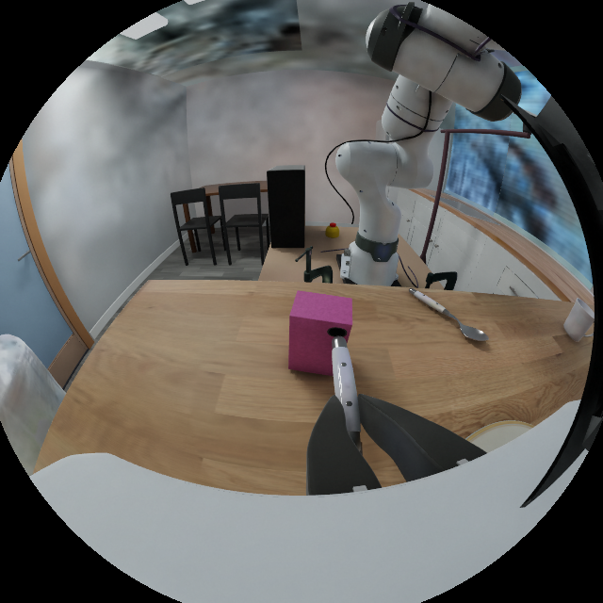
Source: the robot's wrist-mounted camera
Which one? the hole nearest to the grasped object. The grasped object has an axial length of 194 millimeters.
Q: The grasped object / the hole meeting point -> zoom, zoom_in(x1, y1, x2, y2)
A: zoom_in(270, 300, 370, 400)
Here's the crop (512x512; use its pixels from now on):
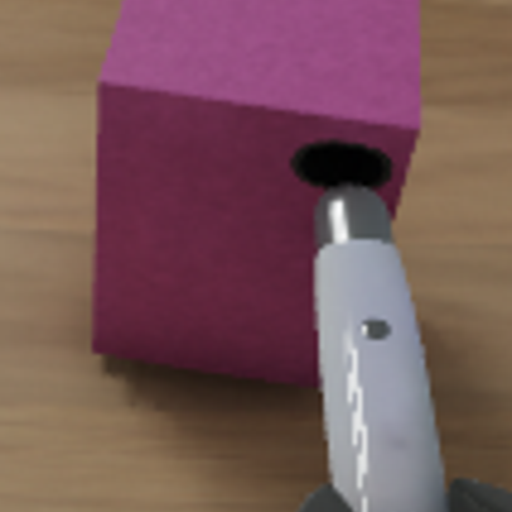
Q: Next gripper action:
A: Tilt the grasped object's tail end 8.9° left, pivoting on its leading end. Move the grasped object 1.1 mm left and 5.0 mm away from the camera. Then slide it straight in.
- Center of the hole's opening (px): (342, 167)
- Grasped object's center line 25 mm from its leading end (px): (364, 306)
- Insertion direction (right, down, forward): [0.16, -0.60, 0.78]
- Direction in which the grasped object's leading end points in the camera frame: [0.01, -0.59, 0.81]
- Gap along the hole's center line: 10.3 mm
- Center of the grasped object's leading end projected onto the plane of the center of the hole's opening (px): (349, 147)
